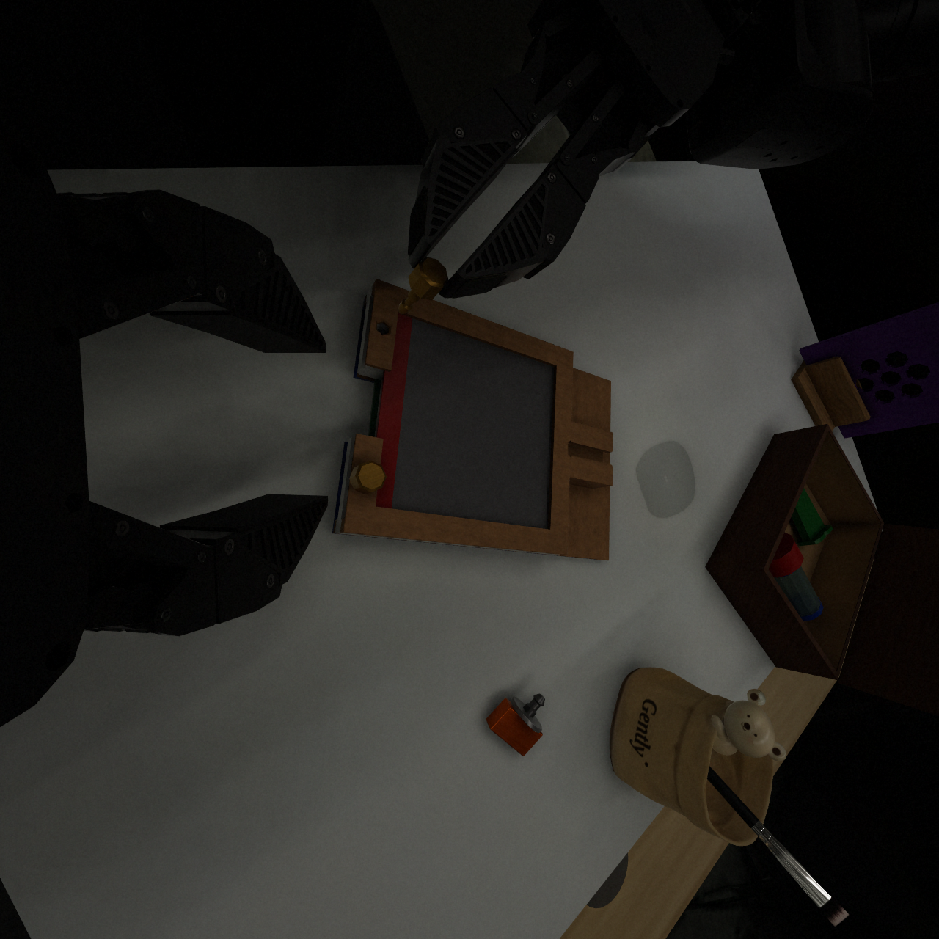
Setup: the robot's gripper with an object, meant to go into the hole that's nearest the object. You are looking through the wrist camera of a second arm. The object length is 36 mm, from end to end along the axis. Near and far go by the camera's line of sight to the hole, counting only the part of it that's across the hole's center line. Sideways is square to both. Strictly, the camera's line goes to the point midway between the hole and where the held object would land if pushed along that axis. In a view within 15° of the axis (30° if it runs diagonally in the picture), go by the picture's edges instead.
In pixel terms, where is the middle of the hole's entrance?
(383, 327)
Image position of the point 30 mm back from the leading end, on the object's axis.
(428, 278)
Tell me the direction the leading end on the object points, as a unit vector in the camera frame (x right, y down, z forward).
[-0.56, 0.25, 0.79]
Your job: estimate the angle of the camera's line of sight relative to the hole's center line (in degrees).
31°
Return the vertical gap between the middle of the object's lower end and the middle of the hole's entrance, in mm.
22.3 mm
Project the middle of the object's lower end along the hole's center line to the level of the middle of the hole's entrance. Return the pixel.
(386, 329)
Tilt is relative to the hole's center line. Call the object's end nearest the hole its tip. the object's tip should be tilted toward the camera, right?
no
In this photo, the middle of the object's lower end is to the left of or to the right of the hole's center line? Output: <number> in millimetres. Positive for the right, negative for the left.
+2.0
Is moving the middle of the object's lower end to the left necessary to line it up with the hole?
yes
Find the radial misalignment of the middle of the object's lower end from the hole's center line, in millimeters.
2.0 mm
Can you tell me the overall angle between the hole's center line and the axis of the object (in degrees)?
8°
